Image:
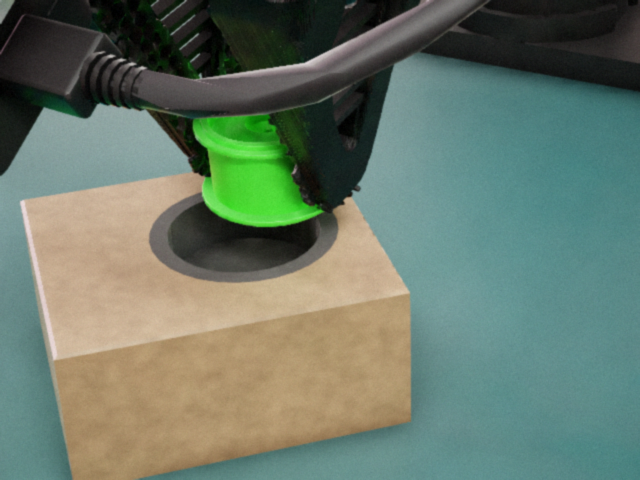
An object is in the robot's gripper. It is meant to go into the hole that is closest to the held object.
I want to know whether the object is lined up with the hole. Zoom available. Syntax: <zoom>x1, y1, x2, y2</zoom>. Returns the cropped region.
<zoom>120, 0, 450, 330</zoom>
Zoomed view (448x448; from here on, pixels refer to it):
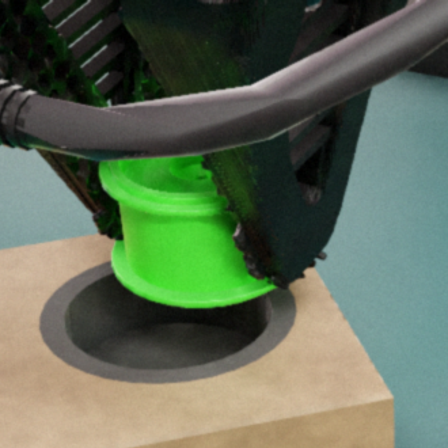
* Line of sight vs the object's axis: 57.5°

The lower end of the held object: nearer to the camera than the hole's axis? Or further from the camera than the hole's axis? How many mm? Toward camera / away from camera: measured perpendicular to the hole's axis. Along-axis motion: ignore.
7 mm further

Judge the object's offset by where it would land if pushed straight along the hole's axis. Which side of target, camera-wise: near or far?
Far.
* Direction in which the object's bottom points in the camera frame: [0.08, 0.82, 0.57]
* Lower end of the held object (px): (210, 259)

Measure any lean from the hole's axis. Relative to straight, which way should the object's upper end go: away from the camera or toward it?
Its upper end should go away from the camera.
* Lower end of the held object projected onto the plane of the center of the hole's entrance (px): (212, 289)
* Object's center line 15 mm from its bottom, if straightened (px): (205, 182)
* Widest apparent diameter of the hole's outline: 208 px
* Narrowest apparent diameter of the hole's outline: 107 px
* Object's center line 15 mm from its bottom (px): (202, 185)

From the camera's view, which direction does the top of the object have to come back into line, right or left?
Right
